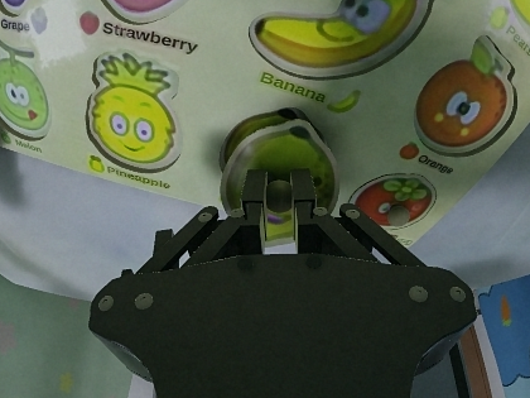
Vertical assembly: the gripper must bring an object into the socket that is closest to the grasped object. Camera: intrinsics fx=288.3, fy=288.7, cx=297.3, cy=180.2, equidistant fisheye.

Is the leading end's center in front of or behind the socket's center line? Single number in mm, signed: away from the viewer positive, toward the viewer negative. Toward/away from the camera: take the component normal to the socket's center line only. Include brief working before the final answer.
Leading end at x=280, y=186, socket at x=273, y=162
Gap along the axis ≈ 16.3 mm
Pushed straight in, it lands at x=280, y=161
Its miss has a component of 1.1 px toward the viewer
Scale that way ≈ 1.66 px/mm
Offset = 1.1 / 1.66 = 0.7 mm
Answer: -0.7
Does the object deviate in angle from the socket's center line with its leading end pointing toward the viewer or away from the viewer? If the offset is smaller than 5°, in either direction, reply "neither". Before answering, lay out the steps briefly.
Leading end at x=280, y=186
10 mm back along its center line: x=280, y=195
If it were straight, that would be at x=280, y=204
The difference has a component of 7.3 px toward the viewer
At about 1.72 px/mm, that's 7.3 / 1.72 = 4.2 mm
Its tail end leans asin(4.2 / 10) = 25° that way, so its leading end points away from the viewer
Answer: Away
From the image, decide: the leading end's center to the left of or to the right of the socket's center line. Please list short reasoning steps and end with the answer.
Leading end at x=280, y=186, socket at x=273, y=162
Gap along the axis ≈ 16.3 mm
Pushed straight in, it lands at x=280, y=161
Its miss has a component of 6.3 px to the right
Scale that way ≈ 2.18 px/mm
Offset = 6.3 / 2.18 = 2.9 mm
Answer: Right
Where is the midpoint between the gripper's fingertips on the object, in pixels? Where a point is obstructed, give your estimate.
x=279, y=188
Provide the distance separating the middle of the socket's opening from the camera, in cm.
13.2 cm
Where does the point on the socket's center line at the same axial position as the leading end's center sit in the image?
x=273, y=187
